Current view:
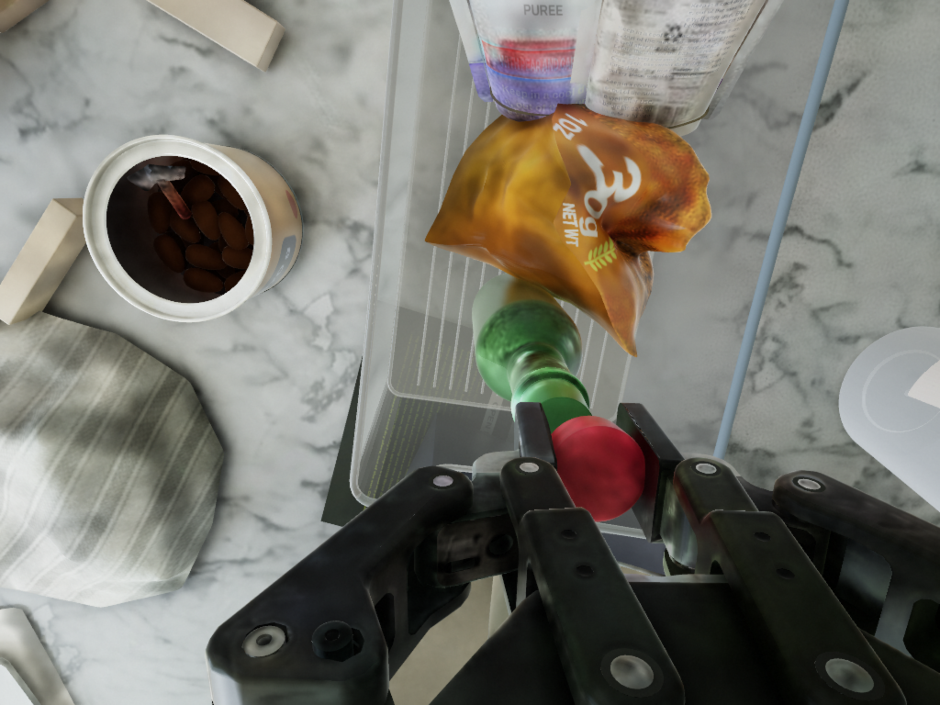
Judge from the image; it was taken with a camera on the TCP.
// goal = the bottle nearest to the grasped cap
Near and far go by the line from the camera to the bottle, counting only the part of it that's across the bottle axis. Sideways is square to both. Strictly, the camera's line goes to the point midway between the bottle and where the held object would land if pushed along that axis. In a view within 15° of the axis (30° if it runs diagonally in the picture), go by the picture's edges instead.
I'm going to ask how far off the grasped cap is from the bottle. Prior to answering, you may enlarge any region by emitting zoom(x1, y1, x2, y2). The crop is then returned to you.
zoom(520, 380, 690, 550)
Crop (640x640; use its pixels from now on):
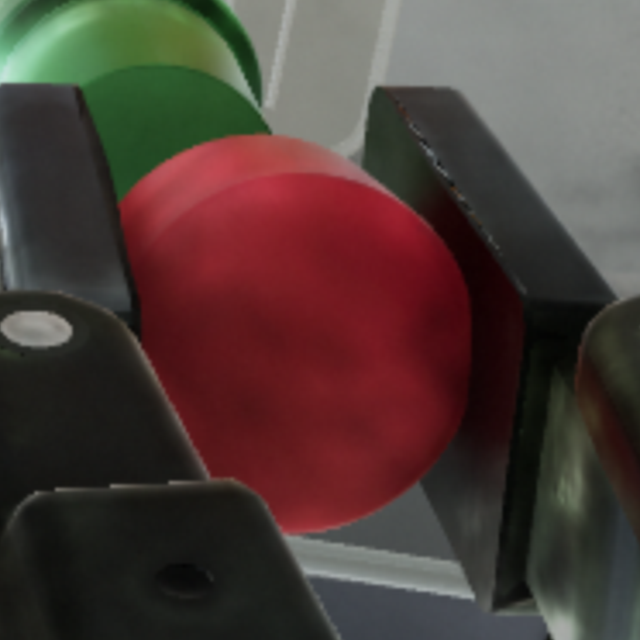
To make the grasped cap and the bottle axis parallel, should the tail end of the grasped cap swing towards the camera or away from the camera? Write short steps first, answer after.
Leading end at (251, 301)
10 mm back along its center line: (286, 343)
If it were straight, that would be at (282, 368)
The difference has a component of 20.6 px towards the camera
At about 13.71 px/mm, that's 20.6 / 13.71 = 1.5 mm
Its tail end leans asin(1.5 / 10) = 9° that way, so its leading end points away from the camera
=> away
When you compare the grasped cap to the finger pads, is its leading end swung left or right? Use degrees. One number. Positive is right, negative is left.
-1
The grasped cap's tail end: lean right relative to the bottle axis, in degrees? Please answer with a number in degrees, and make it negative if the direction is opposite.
5
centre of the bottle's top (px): (151, 189)
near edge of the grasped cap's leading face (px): (183, 147)
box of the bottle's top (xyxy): [19, 65, 283, 309]
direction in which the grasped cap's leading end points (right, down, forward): [-0.03, -0.10, 0.99]
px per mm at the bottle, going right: 12.5
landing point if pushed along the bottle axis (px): (195, 177)
